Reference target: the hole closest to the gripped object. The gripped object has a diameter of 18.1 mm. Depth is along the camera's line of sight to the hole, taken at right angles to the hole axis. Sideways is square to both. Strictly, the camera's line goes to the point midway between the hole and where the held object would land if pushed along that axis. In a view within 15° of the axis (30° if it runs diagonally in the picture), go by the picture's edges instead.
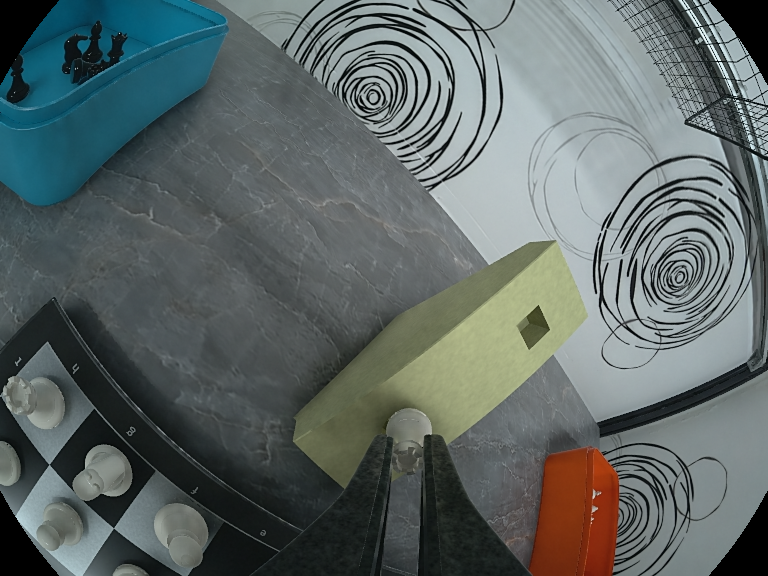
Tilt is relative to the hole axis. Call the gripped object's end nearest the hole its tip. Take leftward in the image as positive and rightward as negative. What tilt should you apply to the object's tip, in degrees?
12°
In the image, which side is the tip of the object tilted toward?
Right
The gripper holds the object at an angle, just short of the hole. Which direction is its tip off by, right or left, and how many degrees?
Right, 12 degrees
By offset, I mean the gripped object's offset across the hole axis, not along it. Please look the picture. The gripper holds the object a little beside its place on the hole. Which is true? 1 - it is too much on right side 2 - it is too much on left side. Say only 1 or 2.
1
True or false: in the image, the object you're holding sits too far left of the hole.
False
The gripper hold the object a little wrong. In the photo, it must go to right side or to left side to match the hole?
Left side
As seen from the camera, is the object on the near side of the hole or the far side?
near
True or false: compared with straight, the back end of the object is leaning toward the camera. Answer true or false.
true
